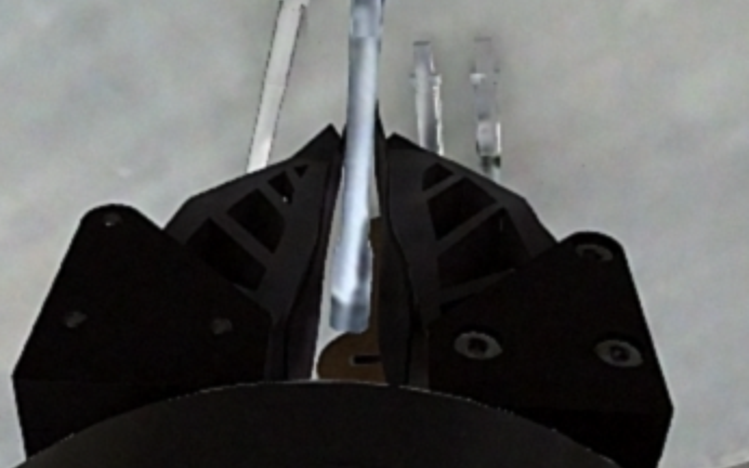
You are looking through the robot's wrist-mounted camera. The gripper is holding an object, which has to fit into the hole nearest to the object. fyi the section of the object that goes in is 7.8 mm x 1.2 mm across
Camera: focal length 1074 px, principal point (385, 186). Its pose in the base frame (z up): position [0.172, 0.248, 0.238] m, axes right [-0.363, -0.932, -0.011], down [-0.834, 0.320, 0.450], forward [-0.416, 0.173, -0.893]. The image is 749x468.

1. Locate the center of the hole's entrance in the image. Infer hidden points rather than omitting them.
(377, 358)
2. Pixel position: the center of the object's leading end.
(348, 331)
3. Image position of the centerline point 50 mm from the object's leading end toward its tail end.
(361, 112)
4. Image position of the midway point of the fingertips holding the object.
(360, 123)
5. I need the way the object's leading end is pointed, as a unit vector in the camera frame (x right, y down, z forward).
[-0.06, 0.85, 0.53]
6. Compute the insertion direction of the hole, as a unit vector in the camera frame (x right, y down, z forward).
[0.10, 0.89, 0.45]
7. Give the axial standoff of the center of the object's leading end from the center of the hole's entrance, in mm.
3.6 mm
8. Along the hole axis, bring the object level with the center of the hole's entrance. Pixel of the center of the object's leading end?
(350, 345)
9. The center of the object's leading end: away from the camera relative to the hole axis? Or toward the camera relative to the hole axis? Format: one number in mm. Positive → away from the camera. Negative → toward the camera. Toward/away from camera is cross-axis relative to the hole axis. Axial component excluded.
5.6
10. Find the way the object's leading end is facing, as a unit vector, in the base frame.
[-0.90, 0.42, -0.09]
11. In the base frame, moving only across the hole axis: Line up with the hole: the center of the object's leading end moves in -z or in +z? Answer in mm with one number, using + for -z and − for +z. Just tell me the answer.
-5.1
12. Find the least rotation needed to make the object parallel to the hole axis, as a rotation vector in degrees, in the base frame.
[1, 5, 9]
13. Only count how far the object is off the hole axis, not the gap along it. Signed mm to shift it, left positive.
-5.1 mm
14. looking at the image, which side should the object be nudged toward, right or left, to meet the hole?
right
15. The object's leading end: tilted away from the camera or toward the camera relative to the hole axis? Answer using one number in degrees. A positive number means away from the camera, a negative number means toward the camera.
6
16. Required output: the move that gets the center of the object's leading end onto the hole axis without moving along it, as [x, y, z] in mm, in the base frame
[-1.5, -5.4, 5.1]
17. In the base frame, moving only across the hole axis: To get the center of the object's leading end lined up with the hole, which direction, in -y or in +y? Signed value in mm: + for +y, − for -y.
-5.4
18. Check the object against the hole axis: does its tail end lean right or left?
right
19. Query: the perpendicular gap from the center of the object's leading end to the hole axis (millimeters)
7.5 mm
